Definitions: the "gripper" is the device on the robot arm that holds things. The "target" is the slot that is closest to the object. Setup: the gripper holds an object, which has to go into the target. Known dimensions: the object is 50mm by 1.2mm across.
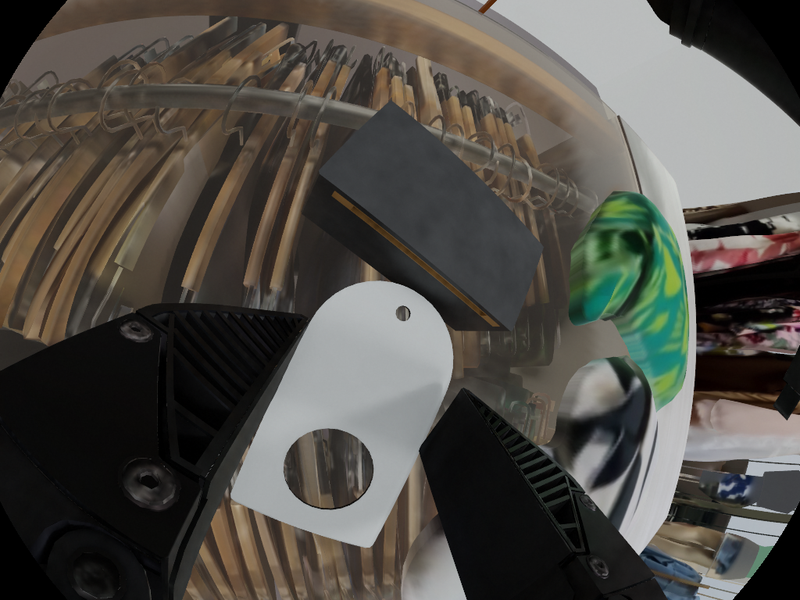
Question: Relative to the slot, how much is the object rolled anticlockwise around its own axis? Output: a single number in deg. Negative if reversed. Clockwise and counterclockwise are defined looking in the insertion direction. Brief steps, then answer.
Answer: Across its leading end, its midline runs from (391, 278) to (434, 302)
Matched to the slot, that would run from (393, 277) to (432, 303)
So it's rolled about 9° anticlockwise
Answer: 9
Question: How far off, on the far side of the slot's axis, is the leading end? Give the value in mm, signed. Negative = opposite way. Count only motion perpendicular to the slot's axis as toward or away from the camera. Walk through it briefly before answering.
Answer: Leading end at (413, 290), slot at (424, 265)
Gap along the axis ≈ 1.6 mm
Pushed straight in, it lands at (415, 286)
Its miss has a component of 22.8 px further from the camera
Scale that way ≈ 1.27 px/mm
Offset = 22.8 / 1.27 = 18.0 mm
Answer: 18.0
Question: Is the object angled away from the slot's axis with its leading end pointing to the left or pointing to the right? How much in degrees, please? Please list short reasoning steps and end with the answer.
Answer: Leading end at (413, 290)
50 mm back along its center line: (348, 430)
If it were straight, that would be at (335, 423)
The difference has a component of 14.4 px to the right
At about 3.26 px/mm, that's 14.4 / 3.26 = 4.4 mm
Its back end leans asin(4.4 / 50) = 5° that way, so its leading end points to the left
Answer: 5 deg left
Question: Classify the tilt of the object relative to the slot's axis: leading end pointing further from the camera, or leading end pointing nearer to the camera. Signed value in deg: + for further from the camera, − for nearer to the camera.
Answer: 0
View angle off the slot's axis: 64 deg
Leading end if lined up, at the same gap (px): (421, 270)
